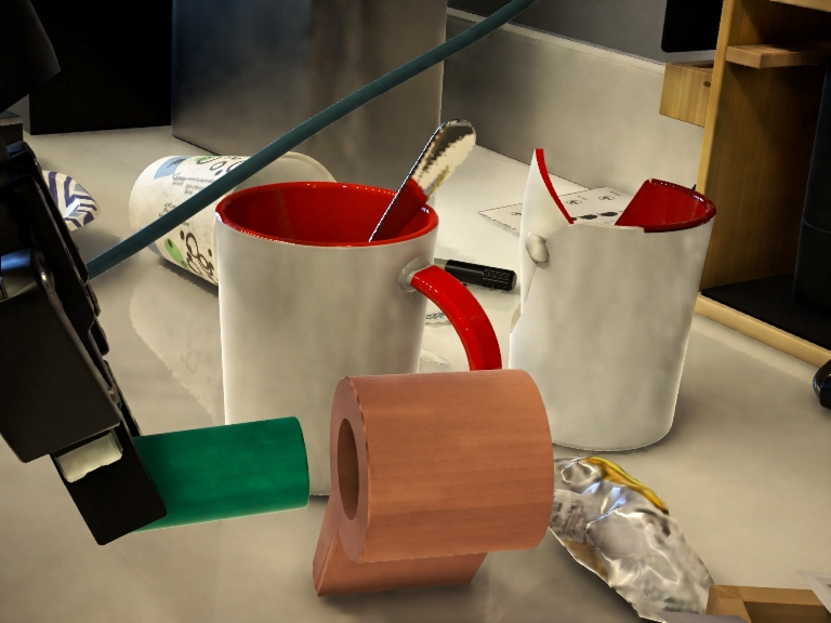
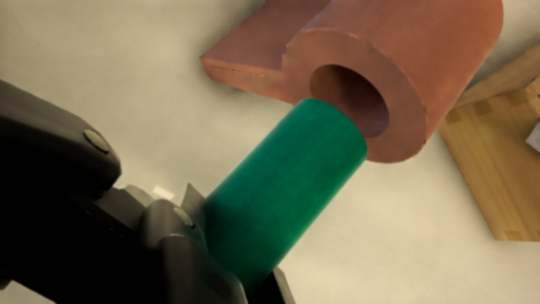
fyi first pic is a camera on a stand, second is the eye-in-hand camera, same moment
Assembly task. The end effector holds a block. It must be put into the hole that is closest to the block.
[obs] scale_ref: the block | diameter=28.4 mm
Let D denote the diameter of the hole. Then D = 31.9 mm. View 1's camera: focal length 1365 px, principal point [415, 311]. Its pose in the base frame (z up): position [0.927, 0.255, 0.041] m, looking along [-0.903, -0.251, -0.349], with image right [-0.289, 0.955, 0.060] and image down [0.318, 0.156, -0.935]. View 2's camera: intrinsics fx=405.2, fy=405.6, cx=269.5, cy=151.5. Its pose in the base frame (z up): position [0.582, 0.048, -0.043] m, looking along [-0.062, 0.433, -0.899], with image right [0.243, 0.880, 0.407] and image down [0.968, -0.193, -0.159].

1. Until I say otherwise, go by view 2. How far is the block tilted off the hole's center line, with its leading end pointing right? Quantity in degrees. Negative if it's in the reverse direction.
1.1

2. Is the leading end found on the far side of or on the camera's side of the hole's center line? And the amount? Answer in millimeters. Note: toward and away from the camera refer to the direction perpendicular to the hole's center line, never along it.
camera's side, 3.8 mm

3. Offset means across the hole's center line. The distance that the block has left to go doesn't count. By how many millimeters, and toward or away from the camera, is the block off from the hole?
3.8 mm toward the camera.

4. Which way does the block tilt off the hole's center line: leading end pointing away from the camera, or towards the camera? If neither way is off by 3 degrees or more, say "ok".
towards

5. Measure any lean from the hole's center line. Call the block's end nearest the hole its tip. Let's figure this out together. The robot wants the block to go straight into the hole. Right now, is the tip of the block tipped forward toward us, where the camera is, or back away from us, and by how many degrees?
Forward toward us, 4.3 degrees.
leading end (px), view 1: [301, 461]
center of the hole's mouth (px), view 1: [347, 469]
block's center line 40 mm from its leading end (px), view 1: [170, 479]
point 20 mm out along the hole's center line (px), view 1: [284, 473]
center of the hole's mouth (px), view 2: [347, 103]
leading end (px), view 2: [331, 130]
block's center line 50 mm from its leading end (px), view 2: [224, 249]
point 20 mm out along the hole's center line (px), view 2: [313, 141]
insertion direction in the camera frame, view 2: [0.62, -0.67, 0.40]
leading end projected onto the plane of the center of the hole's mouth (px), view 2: [356, 102]
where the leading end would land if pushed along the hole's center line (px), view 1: [349, 458]

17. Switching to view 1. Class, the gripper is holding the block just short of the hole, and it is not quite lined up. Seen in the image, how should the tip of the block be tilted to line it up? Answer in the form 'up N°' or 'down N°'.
down 4.0°
